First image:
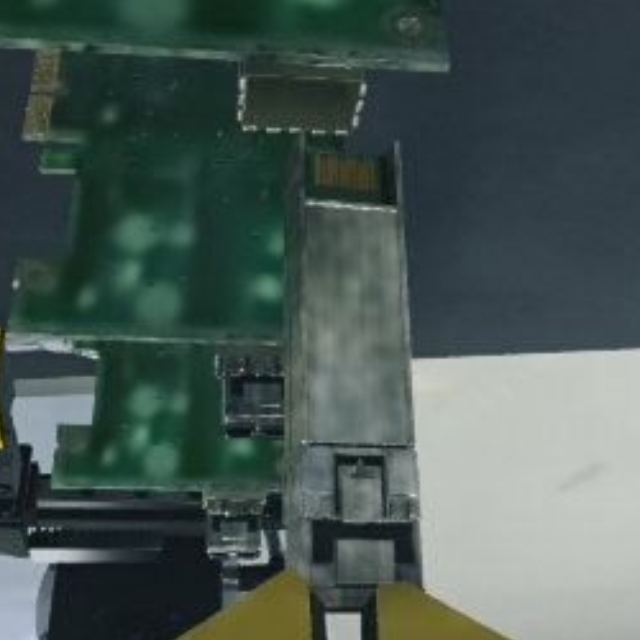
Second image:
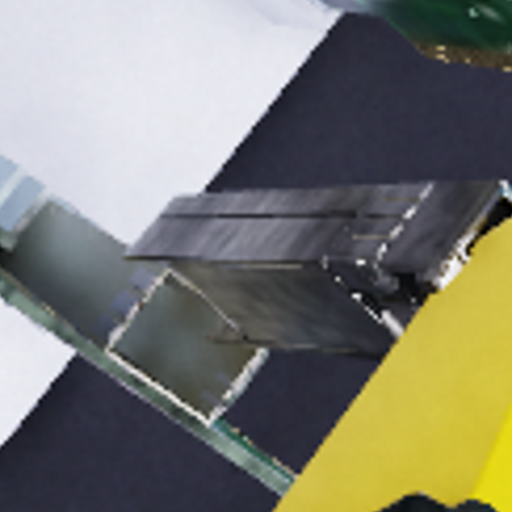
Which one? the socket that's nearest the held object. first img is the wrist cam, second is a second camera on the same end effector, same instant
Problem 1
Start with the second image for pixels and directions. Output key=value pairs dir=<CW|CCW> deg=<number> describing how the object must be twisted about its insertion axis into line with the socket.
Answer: dir=CCW deg=7.6
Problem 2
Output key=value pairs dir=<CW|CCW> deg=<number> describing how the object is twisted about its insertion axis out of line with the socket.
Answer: dir=CW deg=7.6
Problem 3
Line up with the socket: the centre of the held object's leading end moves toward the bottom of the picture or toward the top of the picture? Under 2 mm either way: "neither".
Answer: Down
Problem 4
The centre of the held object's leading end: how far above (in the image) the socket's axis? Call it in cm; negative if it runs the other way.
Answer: +0.86
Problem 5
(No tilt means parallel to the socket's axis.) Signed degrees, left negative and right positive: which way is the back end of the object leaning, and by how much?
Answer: +6.8°
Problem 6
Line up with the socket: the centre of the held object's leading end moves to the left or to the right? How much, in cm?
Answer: Right, 0.04 cm
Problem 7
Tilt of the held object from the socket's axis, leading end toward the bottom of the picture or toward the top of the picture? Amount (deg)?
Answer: Down, 8.9 degrees
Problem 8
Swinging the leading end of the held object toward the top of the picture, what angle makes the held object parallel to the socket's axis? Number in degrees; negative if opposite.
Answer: +8.9
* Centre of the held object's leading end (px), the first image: (340, 145)
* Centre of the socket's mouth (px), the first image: (300, 104)
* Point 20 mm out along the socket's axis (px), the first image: (304, 238)
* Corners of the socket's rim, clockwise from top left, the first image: (246, 74), (362, 81), (350, 131), (242, 126)
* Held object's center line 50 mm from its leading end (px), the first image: (351, 545)
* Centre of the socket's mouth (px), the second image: (188, 346)
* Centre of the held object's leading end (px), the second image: (188, 268)
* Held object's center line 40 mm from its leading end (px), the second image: (403, 276)
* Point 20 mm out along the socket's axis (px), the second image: (261, 396)
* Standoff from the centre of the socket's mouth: 0.13 cm
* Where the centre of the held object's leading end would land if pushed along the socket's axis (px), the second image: (184, 266)
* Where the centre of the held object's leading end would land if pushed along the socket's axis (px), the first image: (340, 138)
